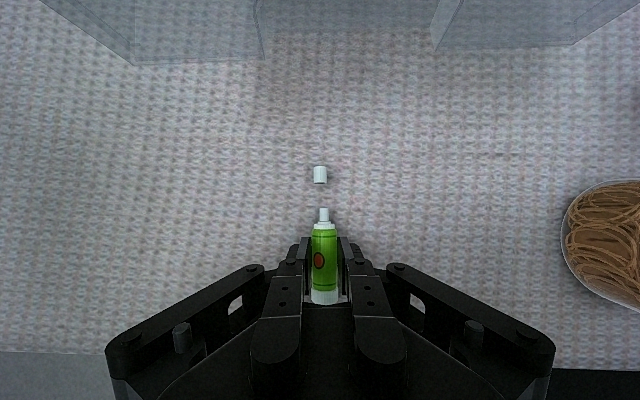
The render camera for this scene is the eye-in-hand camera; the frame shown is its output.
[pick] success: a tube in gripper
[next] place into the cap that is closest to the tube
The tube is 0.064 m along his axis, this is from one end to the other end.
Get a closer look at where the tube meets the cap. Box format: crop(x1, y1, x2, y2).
crop(260, 160, 370, 270)
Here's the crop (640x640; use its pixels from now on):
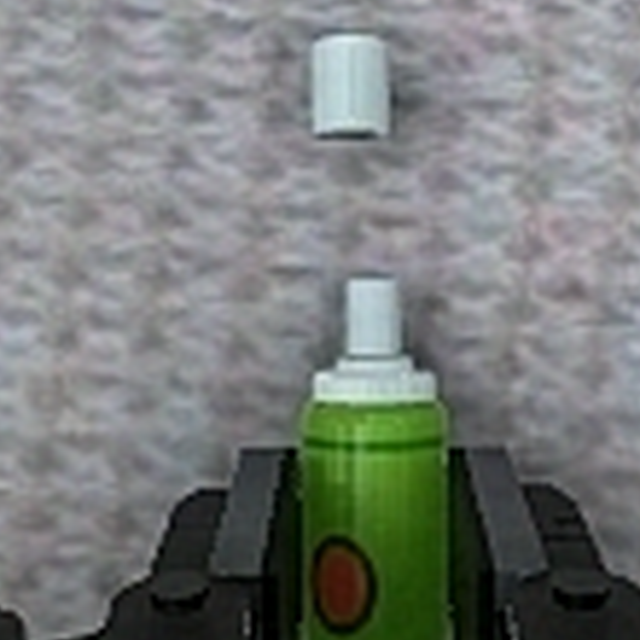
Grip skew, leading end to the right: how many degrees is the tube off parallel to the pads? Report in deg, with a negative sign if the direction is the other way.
0
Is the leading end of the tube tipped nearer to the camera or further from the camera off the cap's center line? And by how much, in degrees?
0°
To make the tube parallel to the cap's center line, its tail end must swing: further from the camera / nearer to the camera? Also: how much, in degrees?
0°
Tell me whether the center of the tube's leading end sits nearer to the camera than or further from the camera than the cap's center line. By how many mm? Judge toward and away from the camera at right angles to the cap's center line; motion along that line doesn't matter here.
Can't tell exactly from this view: probably between 7.0 mm nearer and 19.0 mm further. A closer look or another angle would help.
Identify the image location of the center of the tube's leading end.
[372, 280]
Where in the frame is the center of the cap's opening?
[350, 134]
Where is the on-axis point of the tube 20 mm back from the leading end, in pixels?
[374, 446]
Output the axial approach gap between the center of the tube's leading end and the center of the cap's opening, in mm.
17.7
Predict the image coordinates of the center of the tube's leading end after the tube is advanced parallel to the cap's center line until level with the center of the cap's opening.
[371, 135]
